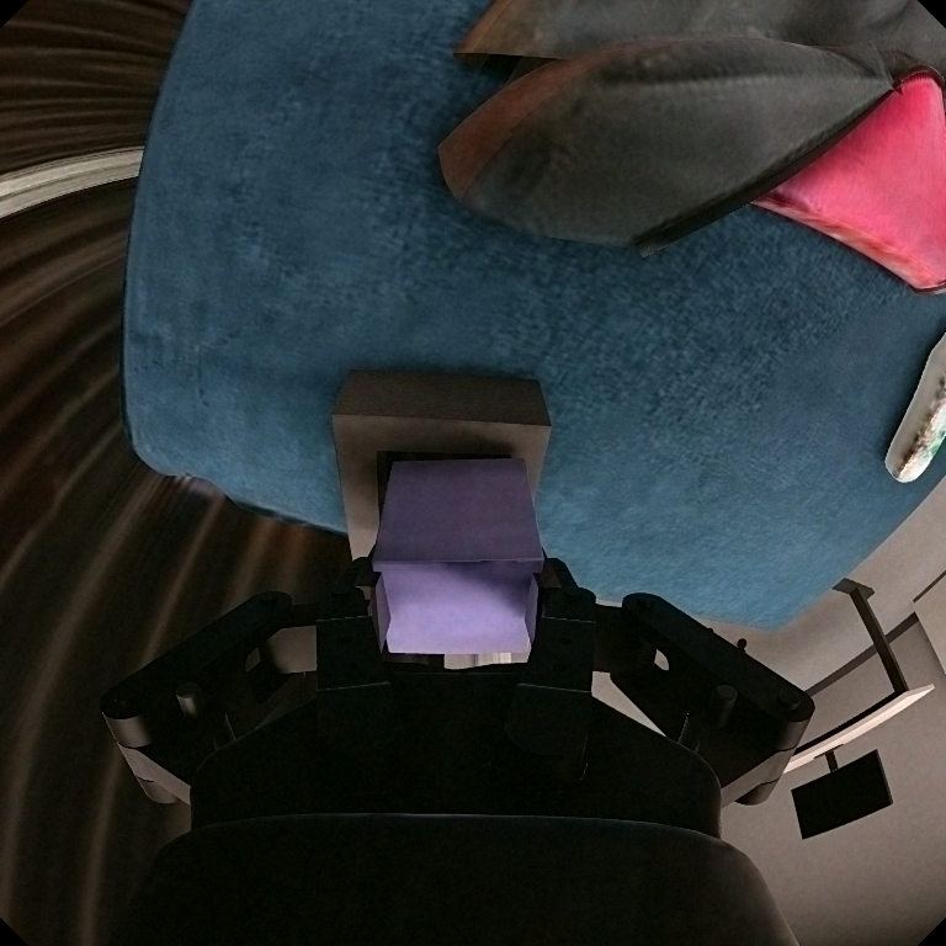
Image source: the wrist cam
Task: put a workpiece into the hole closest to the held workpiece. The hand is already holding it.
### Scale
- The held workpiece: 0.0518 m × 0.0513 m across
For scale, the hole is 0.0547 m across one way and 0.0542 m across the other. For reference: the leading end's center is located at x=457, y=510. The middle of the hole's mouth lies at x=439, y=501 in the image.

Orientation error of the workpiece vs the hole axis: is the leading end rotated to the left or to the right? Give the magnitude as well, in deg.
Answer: 0°
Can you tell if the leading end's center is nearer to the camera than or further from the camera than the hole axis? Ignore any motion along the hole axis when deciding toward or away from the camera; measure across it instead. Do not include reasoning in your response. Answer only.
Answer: nearer
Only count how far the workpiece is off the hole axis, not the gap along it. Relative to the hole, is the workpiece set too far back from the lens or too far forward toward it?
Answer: Too far forward toward the lens, 3.7 mm.
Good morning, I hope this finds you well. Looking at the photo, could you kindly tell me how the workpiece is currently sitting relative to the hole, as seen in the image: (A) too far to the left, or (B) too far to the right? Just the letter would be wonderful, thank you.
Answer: B
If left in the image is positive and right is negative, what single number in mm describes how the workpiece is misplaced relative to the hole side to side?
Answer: -7.7 mm
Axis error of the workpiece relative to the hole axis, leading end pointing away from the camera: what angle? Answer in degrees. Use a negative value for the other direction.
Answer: 5
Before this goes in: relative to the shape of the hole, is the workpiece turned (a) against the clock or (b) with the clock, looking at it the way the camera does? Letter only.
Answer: a
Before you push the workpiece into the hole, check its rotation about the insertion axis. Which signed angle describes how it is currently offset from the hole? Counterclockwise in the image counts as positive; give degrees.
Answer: +4°
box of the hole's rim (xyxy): [373, 448, 511, 545]
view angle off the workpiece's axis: 41°
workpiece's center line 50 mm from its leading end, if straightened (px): x=457, y=616
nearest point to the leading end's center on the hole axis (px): x=438, y=515
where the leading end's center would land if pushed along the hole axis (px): x=458, y=496
